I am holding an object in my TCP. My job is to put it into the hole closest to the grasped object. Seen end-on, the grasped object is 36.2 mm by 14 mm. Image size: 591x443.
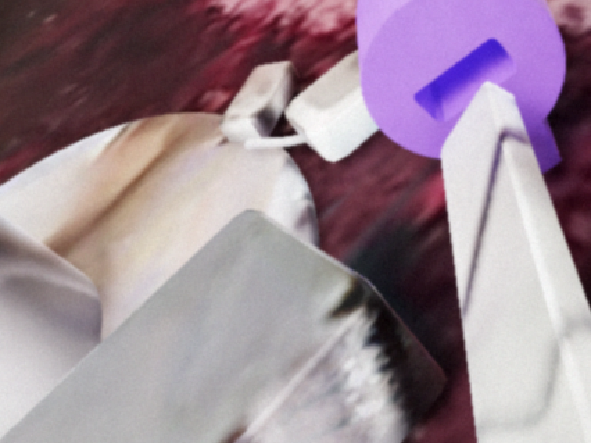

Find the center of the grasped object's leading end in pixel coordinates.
(475, 122)
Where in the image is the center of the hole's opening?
(465, 83)
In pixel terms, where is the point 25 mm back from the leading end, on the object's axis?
(483, 154)
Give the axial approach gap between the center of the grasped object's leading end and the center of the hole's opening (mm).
19.5
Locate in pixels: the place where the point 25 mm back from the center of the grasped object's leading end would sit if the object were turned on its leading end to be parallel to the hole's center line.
(486, 165)
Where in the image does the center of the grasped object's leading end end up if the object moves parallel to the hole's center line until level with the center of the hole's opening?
(468, 92)
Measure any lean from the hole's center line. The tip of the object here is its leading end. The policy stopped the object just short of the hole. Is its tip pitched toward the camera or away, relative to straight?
Its tip is pitched away from the camera.
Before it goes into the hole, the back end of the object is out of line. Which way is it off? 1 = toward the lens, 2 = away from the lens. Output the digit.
1
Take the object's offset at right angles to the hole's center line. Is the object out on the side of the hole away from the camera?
Yes
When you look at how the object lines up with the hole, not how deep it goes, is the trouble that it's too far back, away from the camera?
Yes
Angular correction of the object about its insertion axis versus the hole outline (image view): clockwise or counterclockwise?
clockwise
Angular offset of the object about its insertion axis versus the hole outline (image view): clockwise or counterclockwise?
counterclockwise
